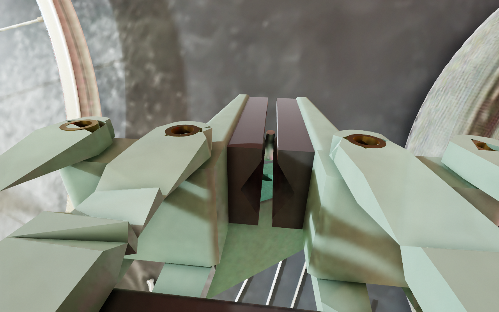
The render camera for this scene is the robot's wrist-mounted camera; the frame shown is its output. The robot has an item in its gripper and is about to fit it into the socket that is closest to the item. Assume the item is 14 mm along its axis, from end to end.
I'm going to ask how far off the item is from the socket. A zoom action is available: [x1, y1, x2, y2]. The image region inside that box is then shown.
[210, 110, 310, 210]
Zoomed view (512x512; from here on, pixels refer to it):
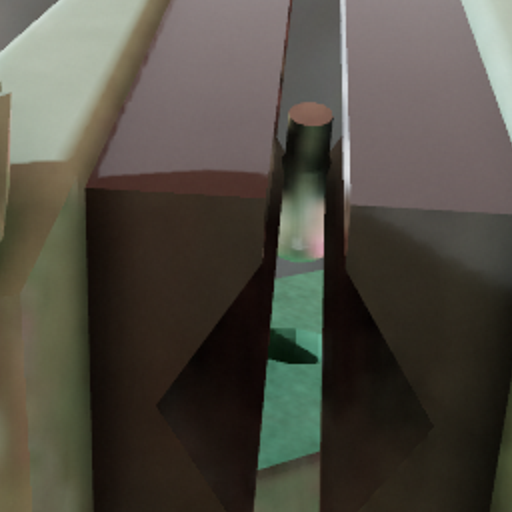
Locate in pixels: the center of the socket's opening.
[292, 345]
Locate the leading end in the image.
[298, 245]
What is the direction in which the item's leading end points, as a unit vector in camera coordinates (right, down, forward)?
[-0.02, 0.78, 0.62]
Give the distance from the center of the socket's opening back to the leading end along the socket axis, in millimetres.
9.4 mm
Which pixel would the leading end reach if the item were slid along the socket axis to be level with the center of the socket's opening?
[289, 345]
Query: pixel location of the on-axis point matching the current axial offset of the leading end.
[301, 245]
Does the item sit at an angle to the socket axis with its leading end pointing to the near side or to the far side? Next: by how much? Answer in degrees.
Far side, 21°
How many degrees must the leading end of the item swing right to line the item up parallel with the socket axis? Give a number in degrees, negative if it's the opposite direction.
0
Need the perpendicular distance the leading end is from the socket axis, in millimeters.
0.3 mm
